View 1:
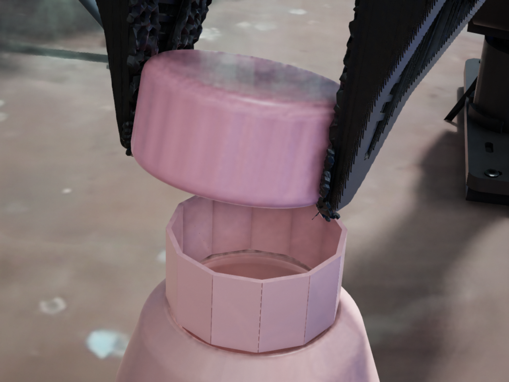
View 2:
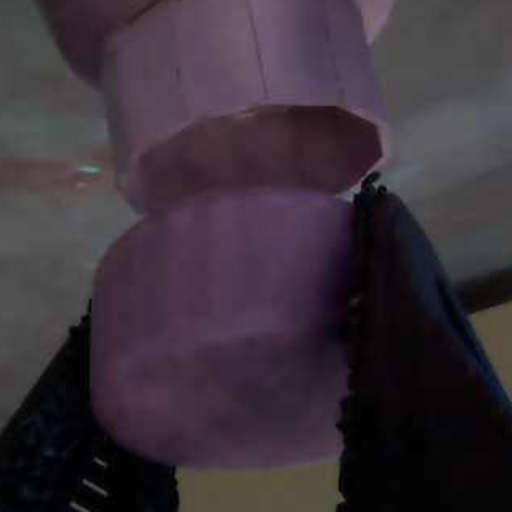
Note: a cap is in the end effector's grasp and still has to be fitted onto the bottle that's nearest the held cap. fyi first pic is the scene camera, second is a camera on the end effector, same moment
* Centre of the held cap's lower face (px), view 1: [234, 172]
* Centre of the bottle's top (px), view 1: [257, 228]
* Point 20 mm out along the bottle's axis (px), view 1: [260, 162]
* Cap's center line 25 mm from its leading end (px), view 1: [252, 77]
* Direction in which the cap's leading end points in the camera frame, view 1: [-0.19, 0.93, 0.31]
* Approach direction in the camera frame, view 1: [-0.04, 0.85, 0.52]
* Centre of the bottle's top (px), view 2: [255, 171]
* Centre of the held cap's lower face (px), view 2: [250, 277]
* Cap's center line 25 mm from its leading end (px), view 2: [262, 410]
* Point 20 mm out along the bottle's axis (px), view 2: [276, 280]
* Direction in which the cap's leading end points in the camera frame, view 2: [-0.07, -0.84, 0.54]
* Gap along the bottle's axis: 16.9 mm
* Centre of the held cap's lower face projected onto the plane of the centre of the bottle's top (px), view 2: [234, 188]
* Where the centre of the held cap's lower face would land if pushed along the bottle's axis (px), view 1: [231, 228]
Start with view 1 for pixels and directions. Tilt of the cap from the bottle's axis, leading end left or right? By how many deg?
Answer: Left, 8°
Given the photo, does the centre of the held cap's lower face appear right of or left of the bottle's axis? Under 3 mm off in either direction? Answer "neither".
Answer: Left
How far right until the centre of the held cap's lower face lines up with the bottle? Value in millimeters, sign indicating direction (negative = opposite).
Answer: 6.6
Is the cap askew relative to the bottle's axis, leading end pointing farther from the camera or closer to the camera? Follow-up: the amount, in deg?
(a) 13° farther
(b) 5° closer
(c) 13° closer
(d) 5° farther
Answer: c
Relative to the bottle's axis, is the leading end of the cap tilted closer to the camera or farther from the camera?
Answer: Closer
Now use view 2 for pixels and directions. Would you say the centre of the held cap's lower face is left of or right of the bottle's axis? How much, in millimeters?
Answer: Left, 4.2 mm
